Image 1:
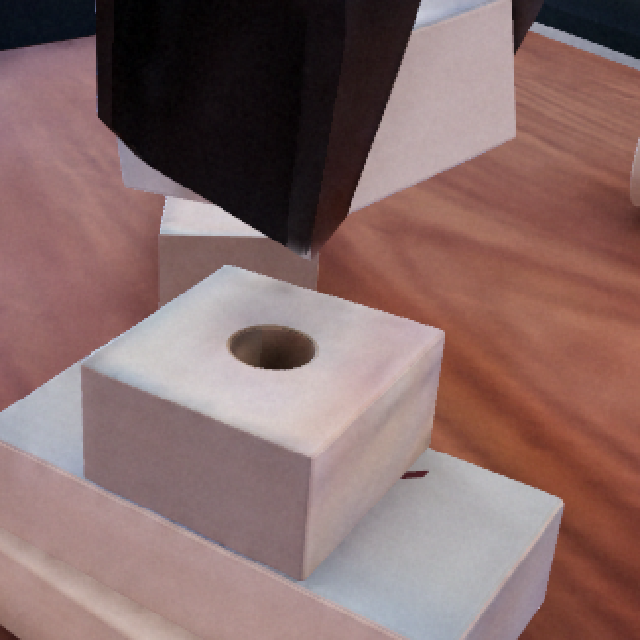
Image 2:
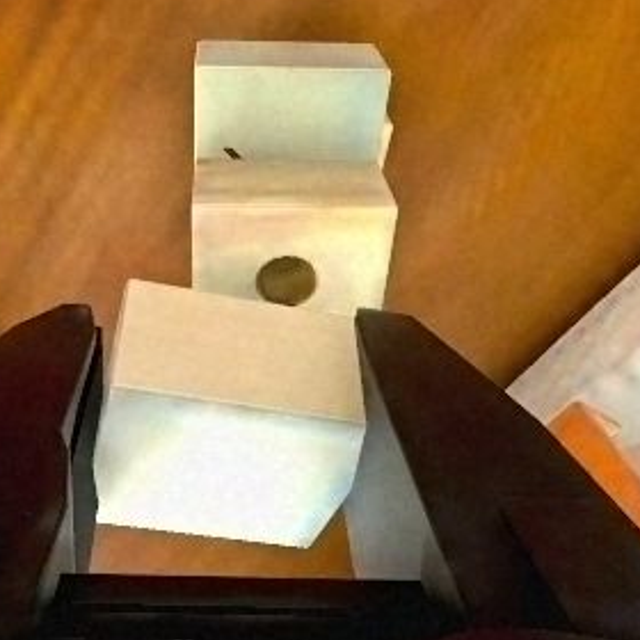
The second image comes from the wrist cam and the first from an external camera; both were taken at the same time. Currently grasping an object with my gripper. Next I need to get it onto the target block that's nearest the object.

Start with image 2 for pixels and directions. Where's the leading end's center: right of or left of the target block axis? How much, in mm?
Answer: Left, 10.0 mm

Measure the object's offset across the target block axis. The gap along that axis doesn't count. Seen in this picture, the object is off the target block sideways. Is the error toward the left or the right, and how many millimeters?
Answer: Toward the left, 10.0 mm

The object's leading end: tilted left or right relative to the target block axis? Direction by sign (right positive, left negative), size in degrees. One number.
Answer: 1

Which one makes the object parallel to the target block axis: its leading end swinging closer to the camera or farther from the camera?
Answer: Farther

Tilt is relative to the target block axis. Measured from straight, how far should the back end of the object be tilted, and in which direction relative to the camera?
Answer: 10°, toward the camera

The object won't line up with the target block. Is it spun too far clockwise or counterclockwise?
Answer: It's spun 13° too far clockwise.

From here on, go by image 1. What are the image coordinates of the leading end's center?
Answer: [313, 164]

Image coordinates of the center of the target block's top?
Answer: [264, 345]

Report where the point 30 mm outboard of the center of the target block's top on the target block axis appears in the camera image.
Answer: [278, 86]

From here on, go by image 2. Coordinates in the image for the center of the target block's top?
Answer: [289, 286]

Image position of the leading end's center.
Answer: [225, 371]

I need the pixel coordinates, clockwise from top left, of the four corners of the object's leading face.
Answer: [127, 275], [374, 319], [300, 444], [97, 415]

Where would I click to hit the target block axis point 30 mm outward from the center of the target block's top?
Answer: [310, 437]

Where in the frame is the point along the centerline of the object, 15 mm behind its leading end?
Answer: [224, 476]

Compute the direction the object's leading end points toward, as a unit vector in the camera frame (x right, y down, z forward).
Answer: [0.01, -0.65, 0.76]

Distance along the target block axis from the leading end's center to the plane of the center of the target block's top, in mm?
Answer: 18.2 mm

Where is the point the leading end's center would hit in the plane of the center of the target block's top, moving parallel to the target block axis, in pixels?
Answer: [224, 289]

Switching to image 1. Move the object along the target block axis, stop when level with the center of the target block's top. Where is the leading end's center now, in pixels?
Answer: [302, 308]
